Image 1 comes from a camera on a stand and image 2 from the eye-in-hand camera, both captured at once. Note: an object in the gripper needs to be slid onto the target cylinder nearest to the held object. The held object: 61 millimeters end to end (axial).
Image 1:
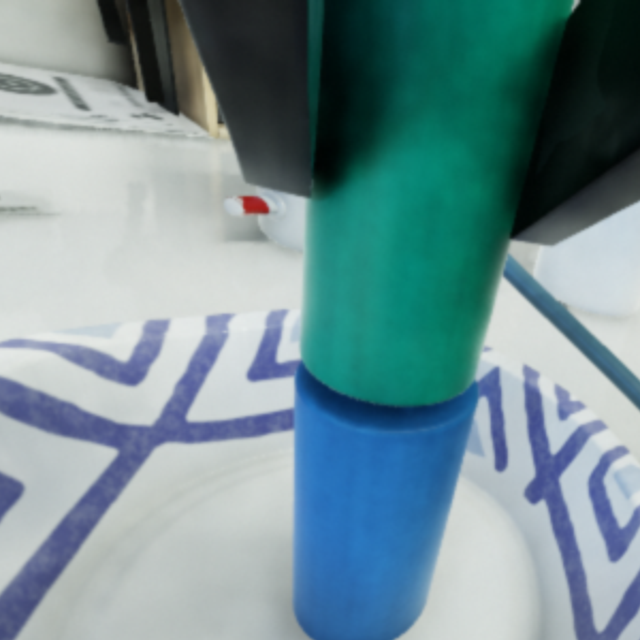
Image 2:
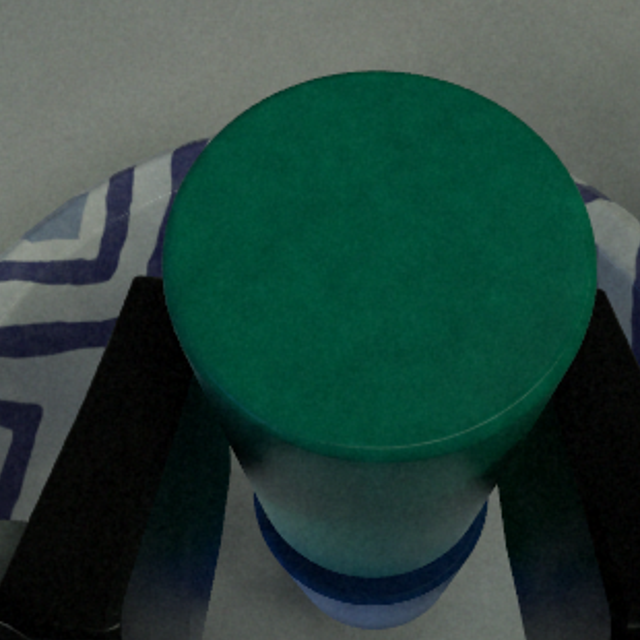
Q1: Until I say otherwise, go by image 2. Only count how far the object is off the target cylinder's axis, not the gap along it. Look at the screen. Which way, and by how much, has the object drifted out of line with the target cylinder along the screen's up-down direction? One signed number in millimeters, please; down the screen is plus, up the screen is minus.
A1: -2.6 mm
